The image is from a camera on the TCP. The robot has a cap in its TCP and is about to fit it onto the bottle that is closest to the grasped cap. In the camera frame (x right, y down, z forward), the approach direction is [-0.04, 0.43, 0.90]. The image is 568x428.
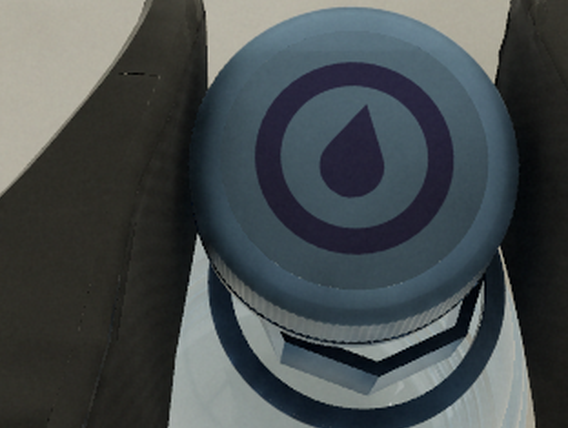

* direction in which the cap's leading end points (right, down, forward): [0.01, 0.33, 0.94]
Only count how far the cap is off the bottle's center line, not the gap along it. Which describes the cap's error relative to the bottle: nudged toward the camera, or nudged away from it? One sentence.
It's nudged away from the camera.
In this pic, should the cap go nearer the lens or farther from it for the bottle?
Nearer
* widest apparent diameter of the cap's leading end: 310 px
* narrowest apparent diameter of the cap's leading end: 300 px
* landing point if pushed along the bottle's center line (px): (345, 201)
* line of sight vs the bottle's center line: 18.1°
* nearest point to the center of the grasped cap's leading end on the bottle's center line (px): (372, 240)
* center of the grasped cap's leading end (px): (347, 190)
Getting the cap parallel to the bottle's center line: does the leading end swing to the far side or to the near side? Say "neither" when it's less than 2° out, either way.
near side
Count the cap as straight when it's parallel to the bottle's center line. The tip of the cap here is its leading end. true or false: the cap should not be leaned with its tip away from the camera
true
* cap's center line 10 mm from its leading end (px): (352, 165)
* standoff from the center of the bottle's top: 3.2 mm
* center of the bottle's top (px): (368, 249)
